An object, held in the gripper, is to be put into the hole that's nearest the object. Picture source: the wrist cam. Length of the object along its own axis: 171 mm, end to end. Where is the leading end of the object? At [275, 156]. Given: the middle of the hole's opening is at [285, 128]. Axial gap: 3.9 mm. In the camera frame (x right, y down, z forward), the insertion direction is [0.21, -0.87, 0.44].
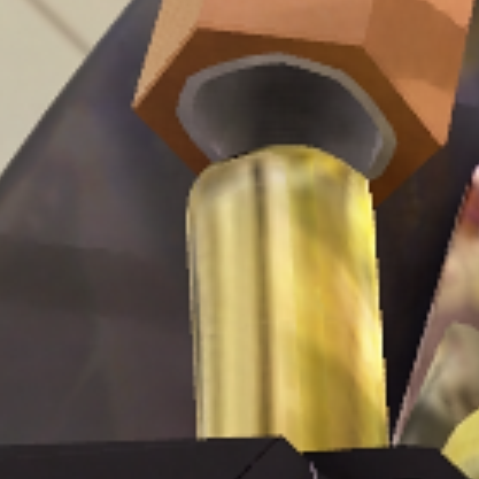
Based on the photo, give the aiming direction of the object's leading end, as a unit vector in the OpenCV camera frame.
[-0.05, -0.98, 0.18]

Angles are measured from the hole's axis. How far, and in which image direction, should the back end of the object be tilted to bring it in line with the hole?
16° to the left

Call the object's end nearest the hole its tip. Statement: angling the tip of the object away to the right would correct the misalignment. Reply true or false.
true

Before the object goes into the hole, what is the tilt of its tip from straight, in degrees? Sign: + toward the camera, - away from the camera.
+15°

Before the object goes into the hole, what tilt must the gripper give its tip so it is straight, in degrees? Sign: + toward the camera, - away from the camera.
-15°

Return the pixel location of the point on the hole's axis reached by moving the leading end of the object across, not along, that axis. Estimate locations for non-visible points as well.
[278, 158]

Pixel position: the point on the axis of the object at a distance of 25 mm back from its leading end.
[290, 401]

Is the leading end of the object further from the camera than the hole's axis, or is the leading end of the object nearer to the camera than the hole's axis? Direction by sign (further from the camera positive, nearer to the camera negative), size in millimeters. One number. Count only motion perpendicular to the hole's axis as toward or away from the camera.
-0.3

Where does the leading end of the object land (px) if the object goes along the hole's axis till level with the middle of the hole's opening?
[283, 125]
